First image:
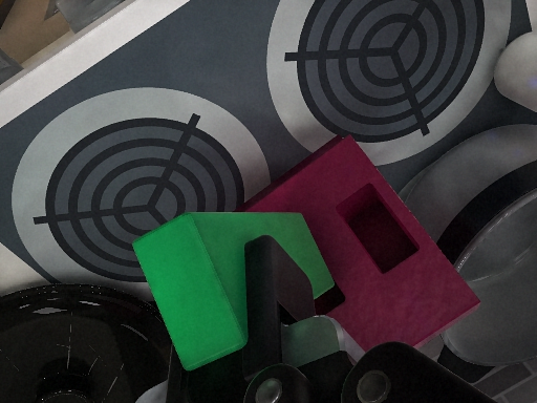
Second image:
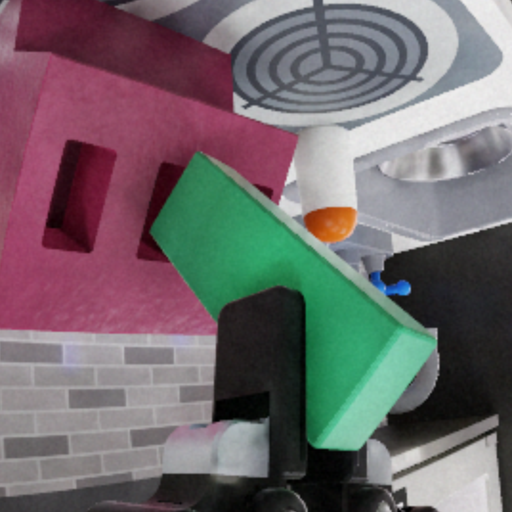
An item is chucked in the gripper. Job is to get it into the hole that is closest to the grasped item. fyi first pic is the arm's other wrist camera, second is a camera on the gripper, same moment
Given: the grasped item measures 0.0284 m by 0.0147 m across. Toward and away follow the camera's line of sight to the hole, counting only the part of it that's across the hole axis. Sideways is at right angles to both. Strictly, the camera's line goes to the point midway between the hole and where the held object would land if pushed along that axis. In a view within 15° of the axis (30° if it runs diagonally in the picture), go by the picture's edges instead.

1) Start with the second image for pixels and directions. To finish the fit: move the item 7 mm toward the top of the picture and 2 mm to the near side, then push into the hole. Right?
No. That move goes the wrong way. Tilt the item's tail end 12.7° toward the top of the picture and 4.5° to the far side, pivoting on its leading end. Twist it 10.6° counterclockwise, as seen from its tail end. Move the item 7 mm toward the bottom of the picture and 2 mm to the near side. Then slide it straight in.
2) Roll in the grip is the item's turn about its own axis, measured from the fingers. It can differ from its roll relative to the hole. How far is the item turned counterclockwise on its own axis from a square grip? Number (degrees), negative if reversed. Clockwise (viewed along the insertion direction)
-1.1
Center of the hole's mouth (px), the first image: (305, 277)
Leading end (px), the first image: (300, 256)
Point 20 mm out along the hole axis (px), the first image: (289, 269)
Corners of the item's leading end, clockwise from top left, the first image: (265, 229), (301, 211), (336, 285), (299, 302)
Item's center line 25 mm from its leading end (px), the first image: (280, 262)
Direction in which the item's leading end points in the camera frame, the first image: [0.31, 0.02, 0.95]
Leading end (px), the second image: (190, 199)
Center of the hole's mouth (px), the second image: (170, 214)
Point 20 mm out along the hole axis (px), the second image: (207, 233)
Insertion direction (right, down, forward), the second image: [-0.68, -0.27, 0.68]
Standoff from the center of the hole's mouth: 4 mm
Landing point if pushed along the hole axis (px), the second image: (183, 196)
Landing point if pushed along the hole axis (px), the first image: (303, 258)
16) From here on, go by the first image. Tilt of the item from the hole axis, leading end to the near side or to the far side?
Far side
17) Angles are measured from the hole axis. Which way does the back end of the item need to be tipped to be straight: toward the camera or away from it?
The back end needs to be tipped away from the camera.
